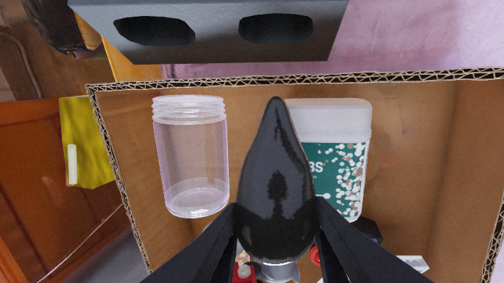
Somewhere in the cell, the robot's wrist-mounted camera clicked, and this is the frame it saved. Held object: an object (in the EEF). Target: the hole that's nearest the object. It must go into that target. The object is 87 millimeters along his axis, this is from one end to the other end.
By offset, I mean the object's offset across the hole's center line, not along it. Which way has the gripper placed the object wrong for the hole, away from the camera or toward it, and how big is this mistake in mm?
Away from the camera, 4 mm.
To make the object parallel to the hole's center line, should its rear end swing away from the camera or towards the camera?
towards
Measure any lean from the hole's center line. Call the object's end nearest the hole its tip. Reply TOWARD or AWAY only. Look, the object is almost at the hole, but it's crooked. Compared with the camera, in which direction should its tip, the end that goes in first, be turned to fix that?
AWAY
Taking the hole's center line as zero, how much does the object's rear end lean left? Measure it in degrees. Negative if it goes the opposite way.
1
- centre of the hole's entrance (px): (275, 29)
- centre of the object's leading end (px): (276, 96)
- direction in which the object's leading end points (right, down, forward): [0.00, -1.00, 0.09]
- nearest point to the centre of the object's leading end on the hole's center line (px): (276, 93)
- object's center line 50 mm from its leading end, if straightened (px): (277, 191)
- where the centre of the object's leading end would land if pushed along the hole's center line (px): (275, 34)
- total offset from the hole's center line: 4 mm
